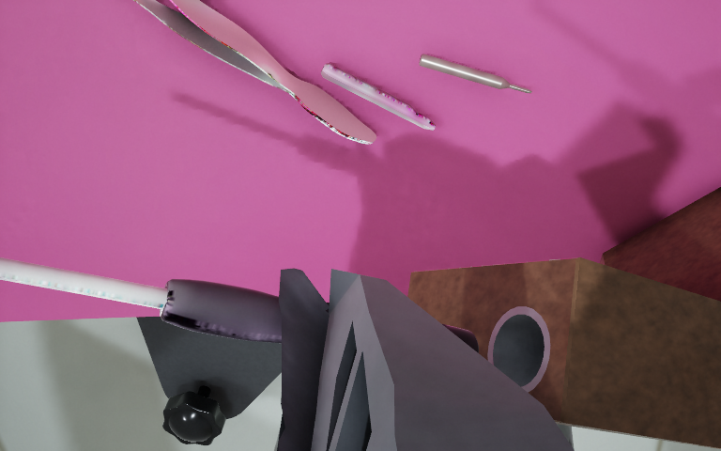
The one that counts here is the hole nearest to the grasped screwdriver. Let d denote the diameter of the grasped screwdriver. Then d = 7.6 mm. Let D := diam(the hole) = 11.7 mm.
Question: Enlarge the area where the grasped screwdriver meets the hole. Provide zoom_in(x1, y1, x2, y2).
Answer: zoom_in(450, 261, 640, 451)
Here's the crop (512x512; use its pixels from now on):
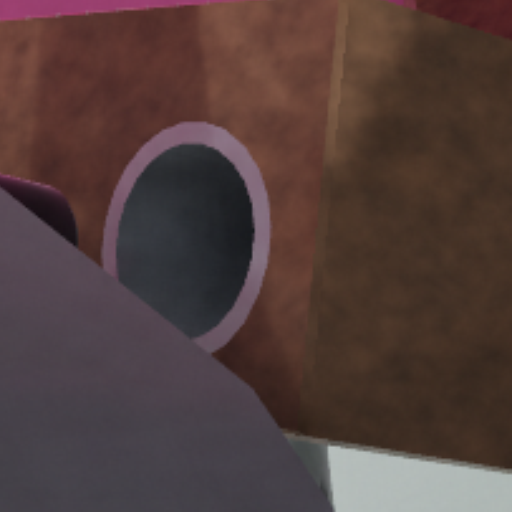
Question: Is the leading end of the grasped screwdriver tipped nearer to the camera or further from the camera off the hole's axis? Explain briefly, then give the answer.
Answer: If it were straight, the grasped screwdriver would be seen about 51° from end-on
It's seen about 56° from end-on
Its rear end leans 56 - 51 = 5° further from the camera, so its leading end points nearer to the camera
So: Nearer
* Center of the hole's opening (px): (182, 241)
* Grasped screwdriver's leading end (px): (47, 249)
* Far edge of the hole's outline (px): (117, 227)
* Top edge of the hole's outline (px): (201, 142)
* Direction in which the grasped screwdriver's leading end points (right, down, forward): [0.89, 0.22, 0.41]
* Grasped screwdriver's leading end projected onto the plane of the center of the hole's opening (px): (179, 276)
